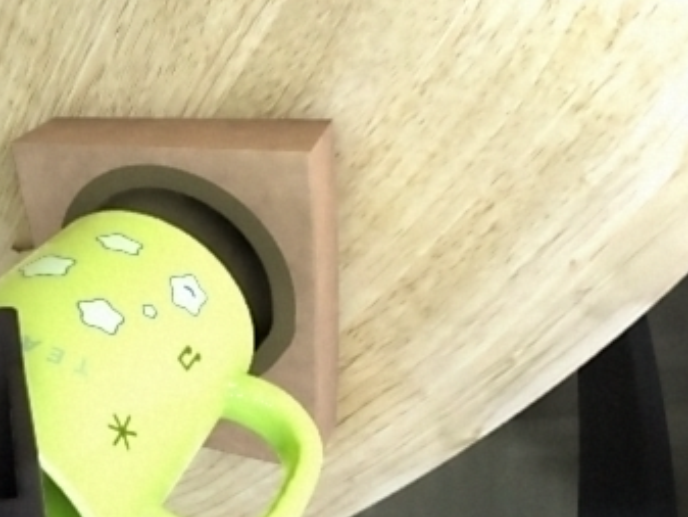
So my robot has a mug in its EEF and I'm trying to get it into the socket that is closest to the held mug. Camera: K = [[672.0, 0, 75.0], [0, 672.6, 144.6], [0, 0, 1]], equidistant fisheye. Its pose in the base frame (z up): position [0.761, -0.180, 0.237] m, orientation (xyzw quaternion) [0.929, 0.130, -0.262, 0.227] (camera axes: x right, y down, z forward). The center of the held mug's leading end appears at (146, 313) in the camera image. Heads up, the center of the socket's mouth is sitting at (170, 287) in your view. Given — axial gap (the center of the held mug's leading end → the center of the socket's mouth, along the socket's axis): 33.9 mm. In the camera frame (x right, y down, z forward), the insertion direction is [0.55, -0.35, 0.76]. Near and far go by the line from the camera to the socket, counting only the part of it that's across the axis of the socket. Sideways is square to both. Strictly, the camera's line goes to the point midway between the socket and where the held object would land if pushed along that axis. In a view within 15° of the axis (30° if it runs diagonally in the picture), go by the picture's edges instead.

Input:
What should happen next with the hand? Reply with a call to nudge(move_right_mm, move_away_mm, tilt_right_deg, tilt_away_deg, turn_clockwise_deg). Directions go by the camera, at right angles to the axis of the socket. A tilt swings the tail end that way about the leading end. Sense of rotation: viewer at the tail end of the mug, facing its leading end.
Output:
nudge(0.5, 14.1, 0, -1, 0)

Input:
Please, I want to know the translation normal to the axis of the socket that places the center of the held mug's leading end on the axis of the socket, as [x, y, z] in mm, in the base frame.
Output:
[-4.2, -13.4, 0.0]

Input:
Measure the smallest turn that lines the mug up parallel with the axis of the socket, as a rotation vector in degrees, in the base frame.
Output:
[-1, 0, 0]

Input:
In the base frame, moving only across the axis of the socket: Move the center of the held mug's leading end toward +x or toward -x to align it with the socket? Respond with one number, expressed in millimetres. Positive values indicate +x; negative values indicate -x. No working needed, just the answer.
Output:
-4

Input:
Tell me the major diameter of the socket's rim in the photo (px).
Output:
216 px

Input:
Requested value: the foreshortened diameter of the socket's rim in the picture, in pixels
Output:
161 px

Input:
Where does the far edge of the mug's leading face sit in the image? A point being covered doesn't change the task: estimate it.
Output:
(99, 365)

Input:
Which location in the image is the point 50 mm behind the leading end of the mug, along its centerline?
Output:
(67, 399)

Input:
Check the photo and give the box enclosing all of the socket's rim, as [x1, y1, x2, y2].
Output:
[77, 187, 272, 373]

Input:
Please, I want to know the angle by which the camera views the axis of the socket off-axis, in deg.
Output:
43°

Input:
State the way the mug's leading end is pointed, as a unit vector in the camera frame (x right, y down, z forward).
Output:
[0.55, -0.36, 0.75]

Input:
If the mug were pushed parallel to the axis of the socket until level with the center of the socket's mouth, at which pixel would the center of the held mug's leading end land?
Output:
(186, 266)

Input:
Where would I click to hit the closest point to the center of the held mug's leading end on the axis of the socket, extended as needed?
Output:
(129, 333)

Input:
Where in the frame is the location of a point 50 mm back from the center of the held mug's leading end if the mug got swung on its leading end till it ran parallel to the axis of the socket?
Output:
(68, 399)
